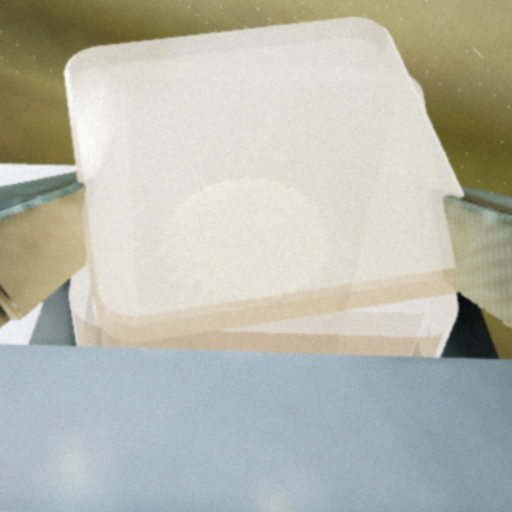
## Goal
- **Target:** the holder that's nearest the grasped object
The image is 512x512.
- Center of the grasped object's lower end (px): x=257, y=169
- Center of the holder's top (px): x=262, y=182
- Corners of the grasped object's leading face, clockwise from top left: x=62, y=70, x=376, y=34, x=492, y=289, x=99, y=348
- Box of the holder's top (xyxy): [62, 58, 467, 341]
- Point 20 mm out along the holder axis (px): x=275, y=47
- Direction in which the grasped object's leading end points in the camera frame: [-0.01, 0.64, 0.77]
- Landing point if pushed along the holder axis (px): x=256, y=179

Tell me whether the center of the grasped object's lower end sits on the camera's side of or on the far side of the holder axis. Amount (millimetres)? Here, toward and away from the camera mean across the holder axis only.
Far side, 0.3 mm

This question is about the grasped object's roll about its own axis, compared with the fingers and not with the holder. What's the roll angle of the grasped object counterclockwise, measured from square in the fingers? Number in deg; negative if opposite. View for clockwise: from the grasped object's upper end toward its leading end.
12

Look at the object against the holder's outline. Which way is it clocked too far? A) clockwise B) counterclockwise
B

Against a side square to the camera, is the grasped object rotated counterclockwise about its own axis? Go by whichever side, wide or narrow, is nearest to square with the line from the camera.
Yes
